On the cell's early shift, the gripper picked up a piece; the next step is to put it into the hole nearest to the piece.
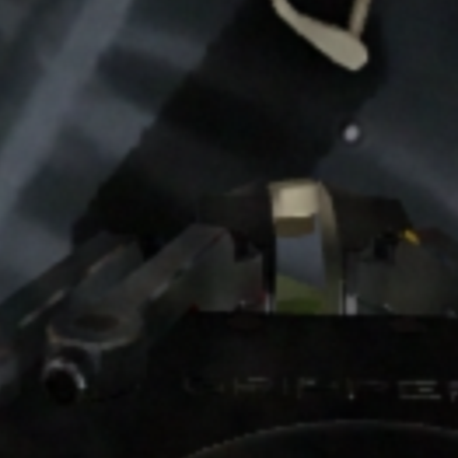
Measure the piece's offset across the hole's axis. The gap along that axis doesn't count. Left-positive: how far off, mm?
-2.7 mm

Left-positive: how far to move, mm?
2.7 mm

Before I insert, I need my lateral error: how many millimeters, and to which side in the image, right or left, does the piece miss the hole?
2.7 mm, right

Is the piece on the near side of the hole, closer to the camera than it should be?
No

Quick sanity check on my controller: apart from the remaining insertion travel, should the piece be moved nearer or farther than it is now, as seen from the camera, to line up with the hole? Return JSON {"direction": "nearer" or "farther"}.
{"direction": "nearer"}
